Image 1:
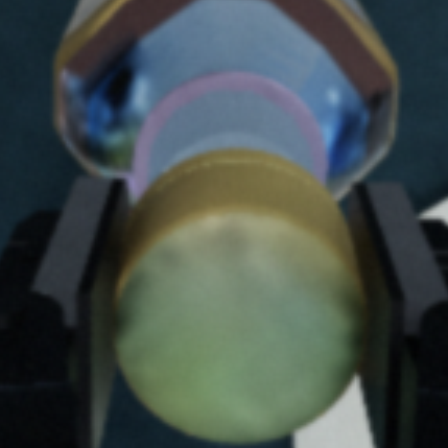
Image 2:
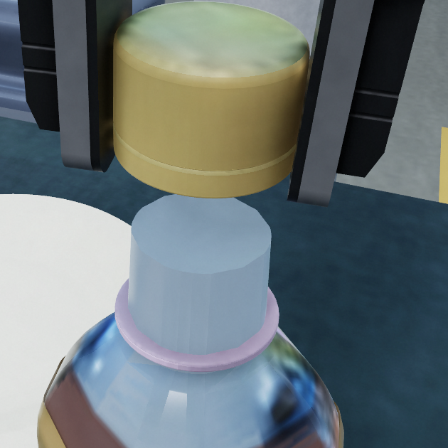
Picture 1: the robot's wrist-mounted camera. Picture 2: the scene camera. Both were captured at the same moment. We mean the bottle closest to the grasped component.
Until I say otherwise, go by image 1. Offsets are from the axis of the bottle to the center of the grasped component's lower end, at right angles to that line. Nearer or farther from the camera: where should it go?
farther

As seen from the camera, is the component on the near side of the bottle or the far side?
near

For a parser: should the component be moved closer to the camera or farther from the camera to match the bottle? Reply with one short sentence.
It should be moved farther from the camera.
